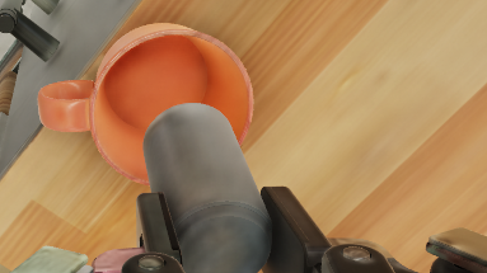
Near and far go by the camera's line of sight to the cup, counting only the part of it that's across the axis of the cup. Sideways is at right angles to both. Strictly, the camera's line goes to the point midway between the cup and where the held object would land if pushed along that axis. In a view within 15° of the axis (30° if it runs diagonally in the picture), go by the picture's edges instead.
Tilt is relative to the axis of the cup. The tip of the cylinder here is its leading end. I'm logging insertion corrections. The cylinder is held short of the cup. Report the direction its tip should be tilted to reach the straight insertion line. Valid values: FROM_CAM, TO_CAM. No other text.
FROM_CAM
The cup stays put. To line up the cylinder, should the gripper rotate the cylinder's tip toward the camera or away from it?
Rotate the tip 6.6° away from the camera.
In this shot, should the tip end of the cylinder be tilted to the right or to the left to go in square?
It should be tilted to the left.
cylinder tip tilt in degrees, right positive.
4.8
